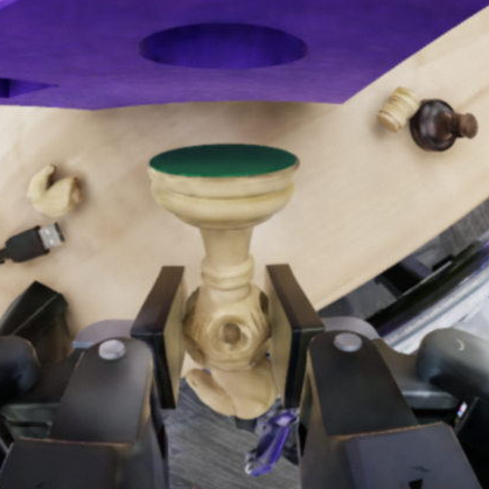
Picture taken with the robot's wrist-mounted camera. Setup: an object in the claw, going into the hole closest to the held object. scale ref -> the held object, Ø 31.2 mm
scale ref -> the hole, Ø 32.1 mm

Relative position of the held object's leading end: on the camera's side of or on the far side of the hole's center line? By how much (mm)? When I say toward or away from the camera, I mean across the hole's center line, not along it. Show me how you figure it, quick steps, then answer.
Leading end at (223, 155), hole at (222, 51)
Gap along the axis ≈ 20.5 mm
Pushed straight in, it lands at (224, 57)
Its miss has a component of 6.3 px away from the camera
Scale that way ≈ 1.28 px/mm
Offset = 6.3 / 1.28 = 4.9 mm
Final answer: Far side, 4.9 mm

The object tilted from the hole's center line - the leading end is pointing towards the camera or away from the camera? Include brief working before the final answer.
If it were straight, the object would be seen about 93° from end-on
It's seen about 101° from end-on
Its back end leans 101 - 93 = 8° away from the camera, so its leading end points towards the camera
Final answer: Towards

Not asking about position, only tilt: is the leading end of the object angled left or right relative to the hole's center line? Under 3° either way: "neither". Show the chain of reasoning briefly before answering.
Leading end at (223, 155)
50 mm back along its center line: (229, 338)
If it were straight, that would be at (224, 356)
The difference has a component of 4.8 px right
At about 3.74 px/mm, that's 4.8 / 3.74 = 1.3 mm
Its back end leans asin(1.3 / 50) = 1° that way, so its leading end points left
Final answer: neither

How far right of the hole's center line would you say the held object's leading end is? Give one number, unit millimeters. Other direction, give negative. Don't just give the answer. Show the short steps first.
Leading end at (223, 155), hole at (222, 51)
Gap along the axis ≈ 20.5 mm
Pushed straight in, it lands at (224, 57)
Its miss has a component of 2.4 px right
Scale that way ≈ 5.12 px/mm
Offset = 2.4 / 5.12 = 0.5 mm
Final answer: +0.5
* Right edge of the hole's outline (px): (305, 55)
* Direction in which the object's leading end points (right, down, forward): [0.00, -0.91, -0.42]
